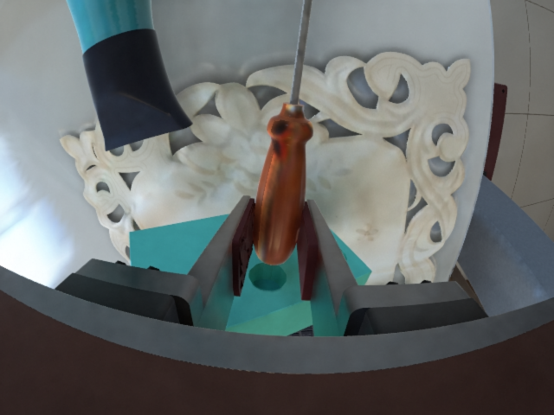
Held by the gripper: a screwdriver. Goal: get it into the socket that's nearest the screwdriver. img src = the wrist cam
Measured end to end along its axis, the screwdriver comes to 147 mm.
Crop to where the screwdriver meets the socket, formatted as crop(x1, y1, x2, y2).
crop(120, 110, 380, 370)
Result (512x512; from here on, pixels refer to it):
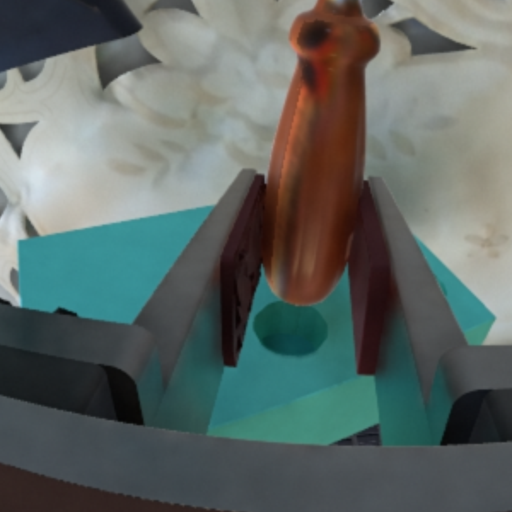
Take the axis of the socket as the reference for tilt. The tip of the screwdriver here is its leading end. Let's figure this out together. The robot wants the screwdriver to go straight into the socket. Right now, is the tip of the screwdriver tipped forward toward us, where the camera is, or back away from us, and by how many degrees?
Forward toward us, 3 degrees.
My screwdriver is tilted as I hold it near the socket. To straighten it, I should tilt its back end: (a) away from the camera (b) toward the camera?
b
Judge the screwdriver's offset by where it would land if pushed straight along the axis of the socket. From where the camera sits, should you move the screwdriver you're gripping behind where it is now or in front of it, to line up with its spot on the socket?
Behind
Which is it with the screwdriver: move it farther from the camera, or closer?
Move it farther from the camera, 11.1 mm.
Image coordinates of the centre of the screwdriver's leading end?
(299, 292)
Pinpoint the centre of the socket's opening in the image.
(290, 327)
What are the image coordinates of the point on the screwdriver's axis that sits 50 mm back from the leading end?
(327, 92)
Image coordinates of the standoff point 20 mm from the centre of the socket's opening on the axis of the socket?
(298, 278)
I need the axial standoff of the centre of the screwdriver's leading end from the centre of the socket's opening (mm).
25.8 mm
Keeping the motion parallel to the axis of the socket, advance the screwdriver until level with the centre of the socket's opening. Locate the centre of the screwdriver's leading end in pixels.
(288, 356)
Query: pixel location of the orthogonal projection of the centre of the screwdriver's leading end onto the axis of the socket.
(301, 262)
